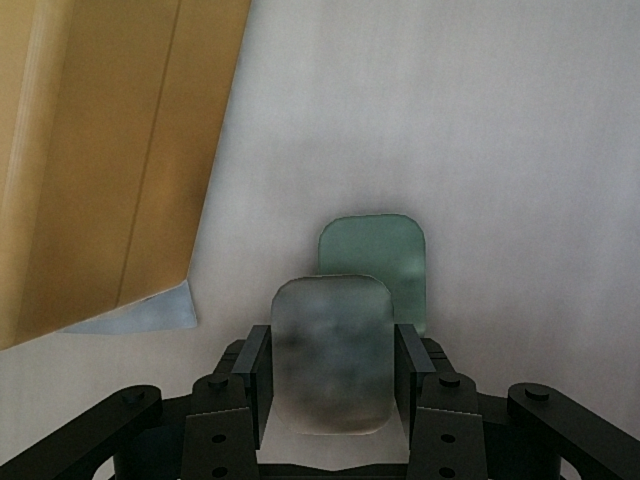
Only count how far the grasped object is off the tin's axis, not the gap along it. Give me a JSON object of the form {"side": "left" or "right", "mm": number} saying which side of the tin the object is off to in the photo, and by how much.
{"side": "left", "mm": 17.9}
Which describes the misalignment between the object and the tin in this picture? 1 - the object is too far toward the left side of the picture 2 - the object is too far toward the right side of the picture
1
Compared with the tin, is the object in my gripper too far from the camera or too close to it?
It's too far from the camera.
